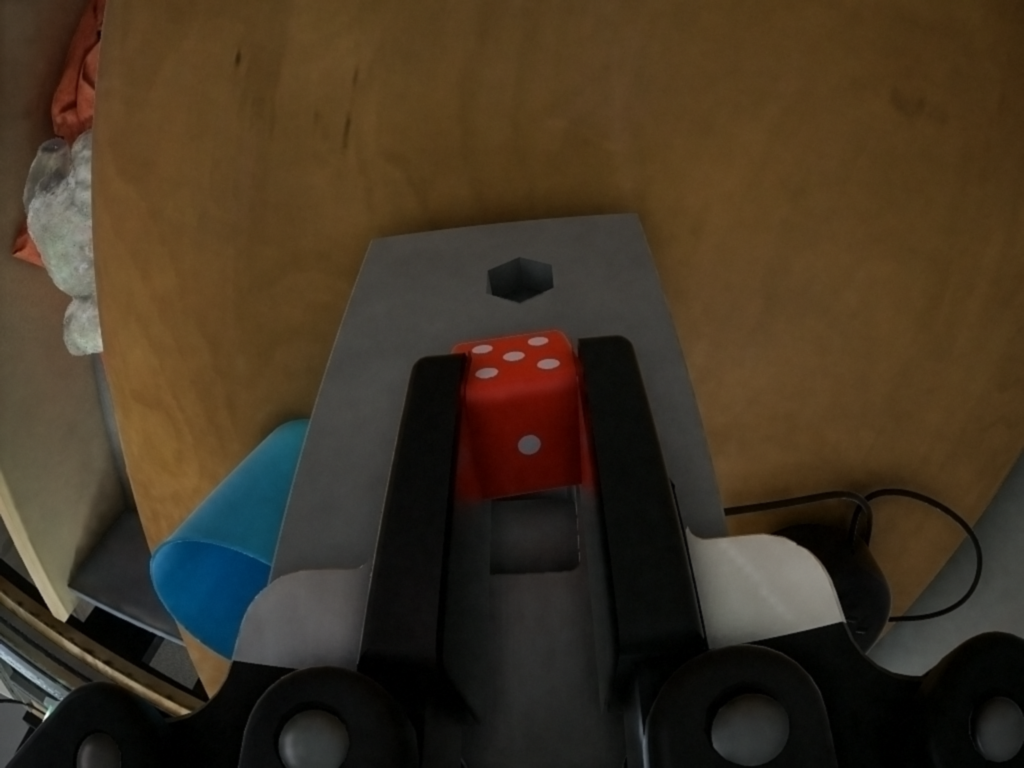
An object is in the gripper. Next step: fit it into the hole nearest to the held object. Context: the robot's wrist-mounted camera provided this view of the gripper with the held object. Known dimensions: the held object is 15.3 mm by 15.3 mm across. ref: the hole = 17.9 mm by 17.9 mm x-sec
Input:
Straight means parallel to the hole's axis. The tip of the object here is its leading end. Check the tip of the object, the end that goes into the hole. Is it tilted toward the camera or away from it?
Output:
Toward the camera
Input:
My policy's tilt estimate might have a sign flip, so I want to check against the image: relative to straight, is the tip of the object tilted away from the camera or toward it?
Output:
The tip is tilted toward the camera.
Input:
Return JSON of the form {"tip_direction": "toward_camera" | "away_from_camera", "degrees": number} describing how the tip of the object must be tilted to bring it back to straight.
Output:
{"tip_direction": "away_from_camera", "degrees": 21}
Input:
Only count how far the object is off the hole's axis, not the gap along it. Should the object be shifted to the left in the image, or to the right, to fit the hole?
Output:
It should be shifted to the left.
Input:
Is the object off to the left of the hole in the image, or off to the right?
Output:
It's off to the right.
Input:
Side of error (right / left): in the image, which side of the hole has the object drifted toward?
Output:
Right
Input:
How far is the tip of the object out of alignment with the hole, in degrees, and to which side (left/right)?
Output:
4 degrees, left
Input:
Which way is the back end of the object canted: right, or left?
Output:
It's canted right.
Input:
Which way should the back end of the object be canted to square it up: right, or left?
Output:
It should be canted left.
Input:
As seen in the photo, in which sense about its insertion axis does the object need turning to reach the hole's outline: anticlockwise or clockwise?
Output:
clockwise
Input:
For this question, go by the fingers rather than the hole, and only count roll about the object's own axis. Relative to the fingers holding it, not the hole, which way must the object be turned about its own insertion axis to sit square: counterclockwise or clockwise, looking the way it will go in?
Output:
Clockwise
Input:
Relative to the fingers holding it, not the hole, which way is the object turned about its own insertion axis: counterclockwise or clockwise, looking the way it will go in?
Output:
Counterclockwise
